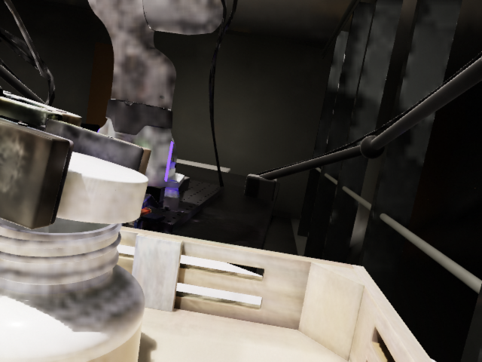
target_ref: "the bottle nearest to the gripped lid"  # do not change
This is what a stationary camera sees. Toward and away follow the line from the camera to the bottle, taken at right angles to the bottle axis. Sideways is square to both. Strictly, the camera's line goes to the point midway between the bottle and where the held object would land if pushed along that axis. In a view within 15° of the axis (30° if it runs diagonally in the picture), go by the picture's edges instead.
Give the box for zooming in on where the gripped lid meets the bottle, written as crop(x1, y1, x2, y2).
crop(0, 70, 260, 330)
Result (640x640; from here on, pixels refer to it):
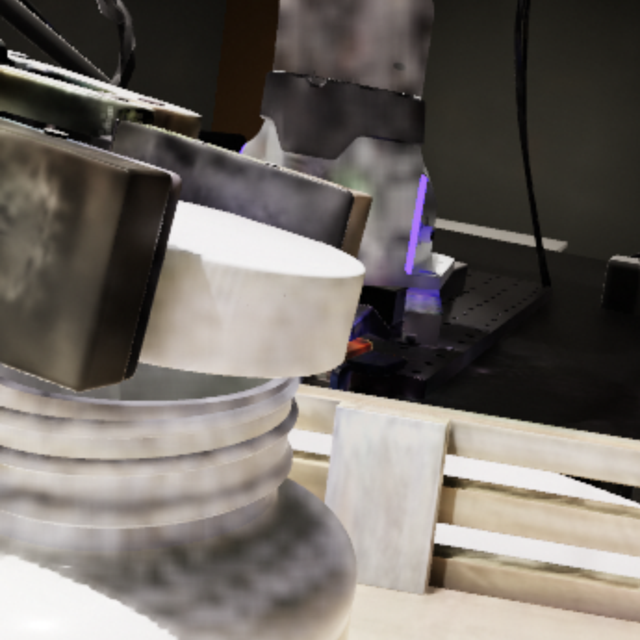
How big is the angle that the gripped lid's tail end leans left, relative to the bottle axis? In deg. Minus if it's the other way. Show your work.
Leading end at [174, 320]
10 mm back along its center line: [195, 239]
If it were straight, that would be at [182, 237]
The difference has a component of 13.7 px right
At about 9.33 px/mm, that's 13.7 / 9.33 = 1.5 mm
Its tail end leans asin(1.5 / 10) = 9° that way, so its leading end points left
=> -9
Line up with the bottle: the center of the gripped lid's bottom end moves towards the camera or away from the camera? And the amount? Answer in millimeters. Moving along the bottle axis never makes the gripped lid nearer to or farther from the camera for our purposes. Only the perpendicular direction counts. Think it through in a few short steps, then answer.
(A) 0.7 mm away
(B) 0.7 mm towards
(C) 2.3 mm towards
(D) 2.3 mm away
Leading end at [174, 320], bottle at [146, 360]
Gap along the axis ≈ 5.6 mm
Pushed straight on, it lands at [170, 366]
Its miss has a component of 5.5 px towards the camera
Scale that way ≈ 2.37 px/mm
Offset = 5.5 / 2.37 = 2.3 mm
=> D
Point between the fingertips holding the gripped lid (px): [271, 276]
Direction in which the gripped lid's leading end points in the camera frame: [-0.28, 0.96, 0.08]
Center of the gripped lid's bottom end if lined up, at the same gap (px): [150, 314]
